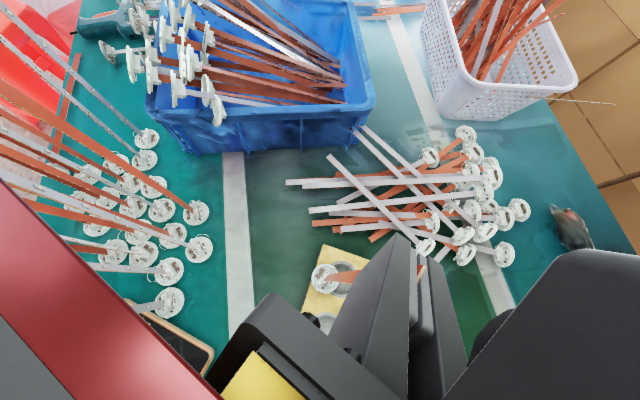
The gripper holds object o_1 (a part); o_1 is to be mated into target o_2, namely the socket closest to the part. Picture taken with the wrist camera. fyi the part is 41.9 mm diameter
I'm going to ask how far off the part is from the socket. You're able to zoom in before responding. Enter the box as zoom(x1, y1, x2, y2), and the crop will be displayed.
zoom(270, 230, 370, 330)
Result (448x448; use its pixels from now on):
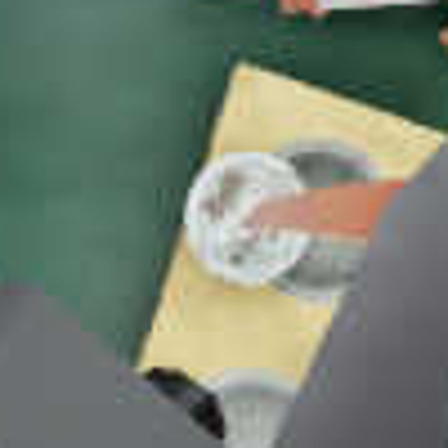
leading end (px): [247, 216]
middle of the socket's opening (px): [319, 218]
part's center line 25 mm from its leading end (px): [254, 216]
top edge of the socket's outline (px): [317, 148]
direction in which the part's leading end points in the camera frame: [-0.06, 0.32, 0.95]
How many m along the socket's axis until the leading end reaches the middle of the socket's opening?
Unclear when looking along the axis: about 0.000 to 0.010 m. A look from the side would help.
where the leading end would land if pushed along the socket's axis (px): [247, 216]
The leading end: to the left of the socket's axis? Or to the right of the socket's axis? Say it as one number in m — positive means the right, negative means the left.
-0.025
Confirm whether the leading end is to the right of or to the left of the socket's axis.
left
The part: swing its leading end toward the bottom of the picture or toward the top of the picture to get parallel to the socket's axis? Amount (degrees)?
0°
